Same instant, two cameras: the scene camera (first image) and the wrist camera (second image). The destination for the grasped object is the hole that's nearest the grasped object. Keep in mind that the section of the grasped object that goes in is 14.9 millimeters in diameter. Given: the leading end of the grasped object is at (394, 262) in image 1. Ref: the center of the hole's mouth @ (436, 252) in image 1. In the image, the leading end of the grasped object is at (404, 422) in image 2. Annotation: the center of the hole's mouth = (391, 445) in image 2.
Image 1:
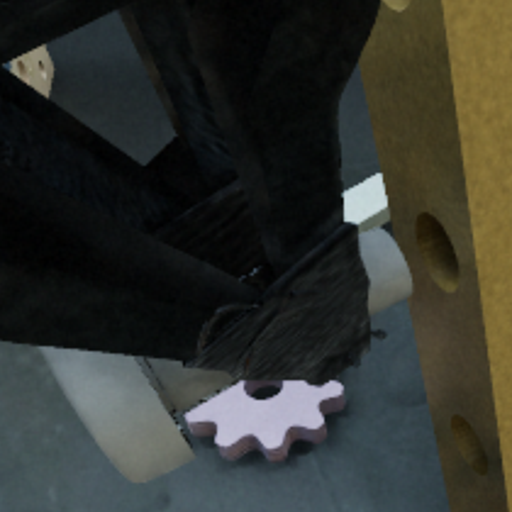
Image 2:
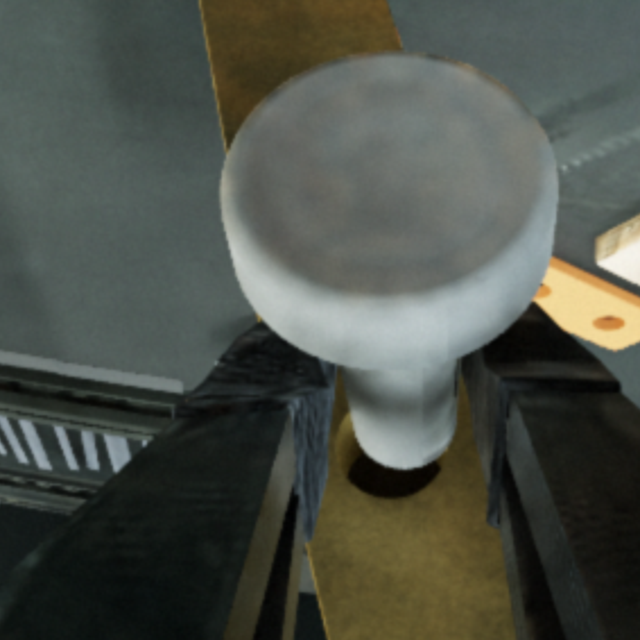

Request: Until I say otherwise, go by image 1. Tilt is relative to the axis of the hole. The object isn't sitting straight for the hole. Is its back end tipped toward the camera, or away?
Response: Away
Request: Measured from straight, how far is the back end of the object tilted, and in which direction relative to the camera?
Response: 2°, away from the camera
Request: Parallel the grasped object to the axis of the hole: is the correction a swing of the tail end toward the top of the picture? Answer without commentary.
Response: Yes
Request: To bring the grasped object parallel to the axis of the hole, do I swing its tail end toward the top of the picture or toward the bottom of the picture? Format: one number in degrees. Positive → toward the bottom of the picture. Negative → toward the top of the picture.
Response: -3
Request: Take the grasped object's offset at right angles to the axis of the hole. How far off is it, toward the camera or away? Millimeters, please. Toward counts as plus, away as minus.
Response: -2 mm
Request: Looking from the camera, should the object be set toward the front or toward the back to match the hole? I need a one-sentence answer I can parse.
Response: It should be set toward the front.
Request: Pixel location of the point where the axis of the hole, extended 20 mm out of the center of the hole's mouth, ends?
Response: (340, 288)
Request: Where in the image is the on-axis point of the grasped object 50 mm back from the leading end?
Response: (119, 382)
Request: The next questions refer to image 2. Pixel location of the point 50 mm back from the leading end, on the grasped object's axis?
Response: (389, 202)
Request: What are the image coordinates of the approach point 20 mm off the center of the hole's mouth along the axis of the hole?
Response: (385, 391)
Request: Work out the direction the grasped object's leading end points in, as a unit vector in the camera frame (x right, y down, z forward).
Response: [0.01, 0.57, 0.82]
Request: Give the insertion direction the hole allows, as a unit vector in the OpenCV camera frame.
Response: [0.00, 0.51, 0.86]
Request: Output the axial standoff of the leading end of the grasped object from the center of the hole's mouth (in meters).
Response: 0.008 m
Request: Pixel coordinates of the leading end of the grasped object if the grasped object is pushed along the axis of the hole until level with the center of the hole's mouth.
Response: (406, 442)
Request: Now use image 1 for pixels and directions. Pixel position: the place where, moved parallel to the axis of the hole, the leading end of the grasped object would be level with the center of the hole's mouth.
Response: (431, 248)
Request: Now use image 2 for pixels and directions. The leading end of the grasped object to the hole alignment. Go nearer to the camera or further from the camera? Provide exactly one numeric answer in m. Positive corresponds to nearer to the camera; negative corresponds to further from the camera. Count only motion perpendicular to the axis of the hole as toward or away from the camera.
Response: 0.000
